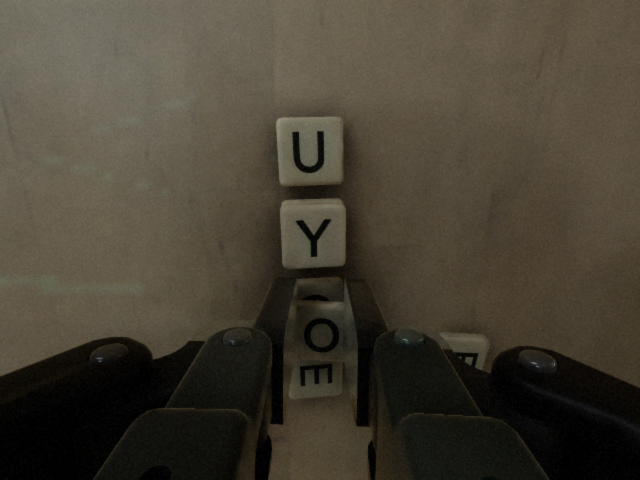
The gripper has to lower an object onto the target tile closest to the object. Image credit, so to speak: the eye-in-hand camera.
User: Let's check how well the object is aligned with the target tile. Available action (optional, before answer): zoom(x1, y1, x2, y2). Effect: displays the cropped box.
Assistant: zoom(250, 250, 400, 400)
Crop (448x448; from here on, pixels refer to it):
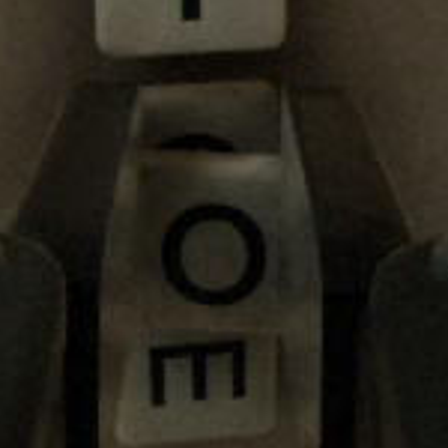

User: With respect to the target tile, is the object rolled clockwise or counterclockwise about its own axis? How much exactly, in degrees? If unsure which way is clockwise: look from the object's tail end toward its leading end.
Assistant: Clockwise, 2.9°

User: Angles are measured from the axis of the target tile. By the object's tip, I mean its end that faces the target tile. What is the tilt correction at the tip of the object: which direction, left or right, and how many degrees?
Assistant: Left, 9.5°

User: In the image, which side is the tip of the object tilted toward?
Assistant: Right

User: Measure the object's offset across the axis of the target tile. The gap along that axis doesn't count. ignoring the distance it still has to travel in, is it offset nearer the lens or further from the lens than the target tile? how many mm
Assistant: further from the lens, 5.2 mm

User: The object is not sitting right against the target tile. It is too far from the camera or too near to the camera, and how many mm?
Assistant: Too far from the camera, by 5.2 mm.

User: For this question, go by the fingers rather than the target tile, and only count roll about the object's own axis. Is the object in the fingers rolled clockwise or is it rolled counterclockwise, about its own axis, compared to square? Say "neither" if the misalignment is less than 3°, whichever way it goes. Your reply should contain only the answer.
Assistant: neither

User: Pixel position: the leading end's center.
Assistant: (213, 232)

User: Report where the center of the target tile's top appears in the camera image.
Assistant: (193, 179)

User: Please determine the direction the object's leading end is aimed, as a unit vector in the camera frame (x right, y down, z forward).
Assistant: [0.05, -0.24, 0.97]

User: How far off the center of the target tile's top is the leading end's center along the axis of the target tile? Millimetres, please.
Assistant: 2.9 mm

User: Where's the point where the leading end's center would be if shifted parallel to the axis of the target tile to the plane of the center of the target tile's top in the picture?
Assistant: (209, 219)
